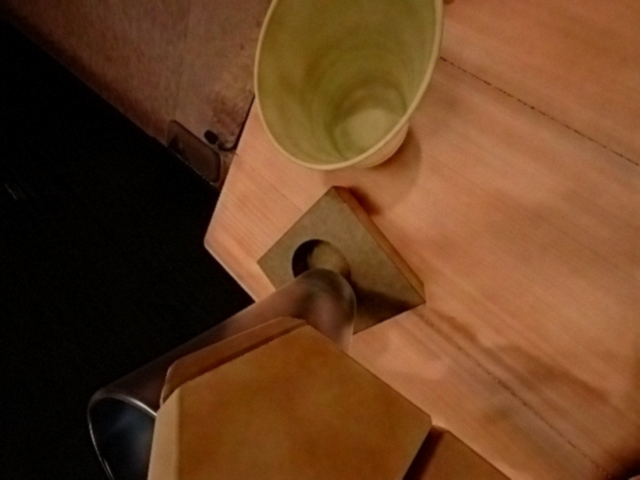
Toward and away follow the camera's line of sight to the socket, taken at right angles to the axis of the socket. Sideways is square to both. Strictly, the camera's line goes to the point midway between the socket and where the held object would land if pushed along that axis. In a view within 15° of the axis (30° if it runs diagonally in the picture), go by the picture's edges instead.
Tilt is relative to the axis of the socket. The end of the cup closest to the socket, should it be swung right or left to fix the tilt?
It should be swung right.

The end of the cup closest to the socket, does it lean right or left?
It leans left.

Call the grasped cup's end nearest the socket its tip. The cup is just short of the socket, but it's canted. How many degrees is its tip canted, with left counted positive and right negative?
+4°

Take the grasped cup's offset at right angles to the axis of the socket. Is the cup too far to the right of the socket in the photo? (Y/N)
Y
